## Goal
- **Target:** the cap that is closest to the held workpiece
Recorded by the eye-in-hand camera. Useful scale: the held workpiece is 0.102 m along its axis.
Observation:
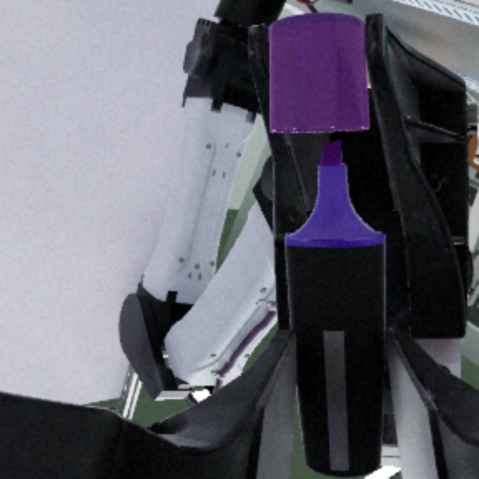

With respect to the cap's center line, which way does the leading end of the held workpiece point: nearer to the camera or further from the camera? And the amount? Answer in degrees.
nearer, 2°
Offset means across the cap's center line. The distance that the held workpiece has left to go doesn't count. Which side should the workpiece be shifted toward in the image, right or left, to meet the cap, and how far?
Left, 3.1 mm
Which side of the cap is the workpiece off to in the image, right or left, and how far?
Right, 3.1 mm
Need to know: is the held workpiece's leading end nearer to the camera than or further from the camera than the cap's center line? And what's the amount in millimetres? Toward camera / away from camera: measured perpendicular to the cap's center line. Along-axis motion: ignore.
Can't tell exactly from this view: somewhere between 20.0 mm nearer and 5.0 mm further. I'd look again from closer, or from another side.
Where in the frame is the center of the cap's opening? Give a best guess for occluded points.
[319, 129]
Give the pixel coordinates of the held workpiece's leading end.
[331, 140]
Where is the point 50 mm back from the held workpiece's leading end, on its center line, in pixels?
[338, 318]
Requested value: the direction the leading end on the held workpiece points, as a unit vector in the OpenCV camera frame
[-0.03, -0.99, -0.16]
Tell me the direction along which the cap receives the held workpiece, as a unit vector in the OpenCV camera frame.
[-0.03, -0.99, -0.12]
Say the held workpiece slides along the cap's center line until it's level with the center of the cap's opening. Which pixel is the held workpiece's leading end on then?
[331, 129]
